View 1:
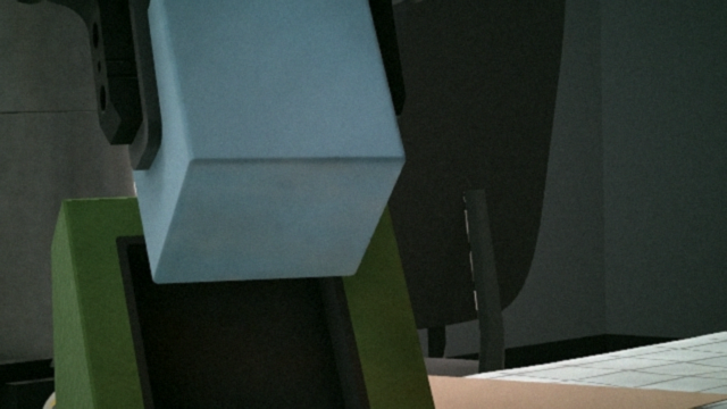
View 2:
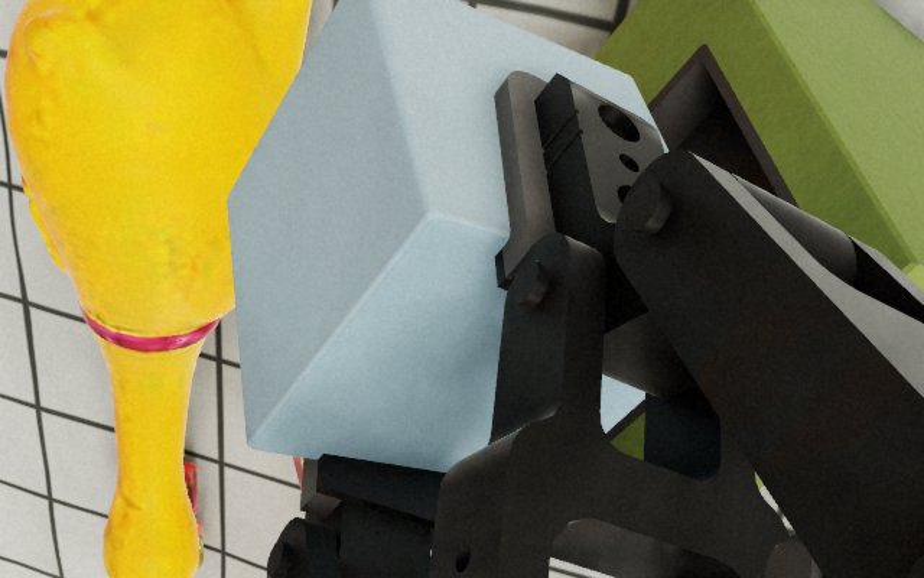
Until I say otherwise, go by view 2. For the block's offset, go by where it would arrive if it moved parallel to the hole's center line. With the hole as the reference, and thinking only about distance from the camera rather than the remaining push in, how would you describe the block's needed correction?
Further from the camera
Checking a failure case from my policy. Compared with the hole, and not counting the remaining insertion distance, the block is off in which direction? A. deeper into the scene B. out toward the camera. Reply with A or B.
B
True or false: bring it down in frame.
False
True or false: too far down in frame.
True
